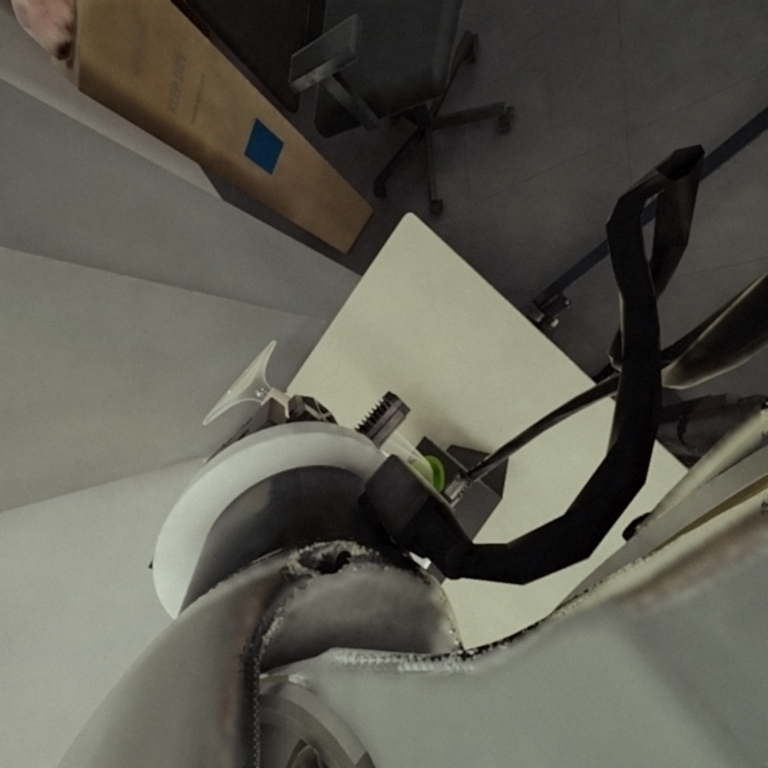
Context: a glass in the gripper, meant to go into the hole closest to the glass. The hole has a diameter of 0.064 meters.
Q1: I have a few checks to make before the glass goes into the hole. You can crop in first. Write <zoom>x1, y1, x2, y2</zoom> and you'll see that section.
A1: <zoom>200, 310, 490, 600</zoom>
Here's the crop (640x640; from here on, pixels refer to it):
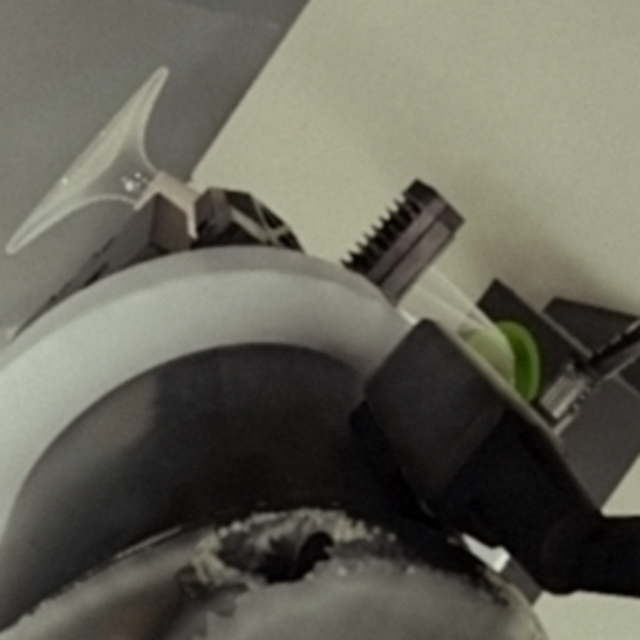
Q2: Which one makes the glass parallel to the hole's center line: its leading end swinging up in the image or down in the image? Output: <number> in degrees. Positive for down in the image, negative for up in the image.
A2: 0.7
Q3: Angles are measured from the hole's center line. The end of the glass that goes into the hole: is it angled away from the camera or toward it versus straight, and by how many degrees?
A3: Away from the camera, 10.2°
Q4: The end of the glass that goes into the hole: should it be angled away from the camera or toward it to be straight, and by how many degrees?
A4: Toward the camera, 10.2°
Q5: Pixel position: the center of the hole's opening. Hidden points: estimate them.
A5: (479, 395)
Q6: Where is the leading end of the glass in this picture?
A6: (463, 385)
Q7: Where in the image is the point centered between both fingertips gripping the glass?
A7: (199, 220)
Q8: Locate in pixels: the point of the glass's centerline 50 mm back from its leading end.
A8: (384, 336)
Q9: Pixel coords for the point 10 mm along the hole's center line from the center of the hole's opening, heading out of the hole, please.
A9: (462, 384)
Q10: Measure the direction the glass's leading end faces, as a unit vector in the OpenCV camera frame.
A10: [0.70, 0.58, 0.41]
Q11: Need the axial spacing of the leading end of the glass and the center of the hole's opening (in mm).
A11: 9.1 mm
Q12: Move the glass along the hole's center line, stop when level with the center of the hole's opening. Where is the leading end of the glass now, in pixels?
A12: (478, 394)
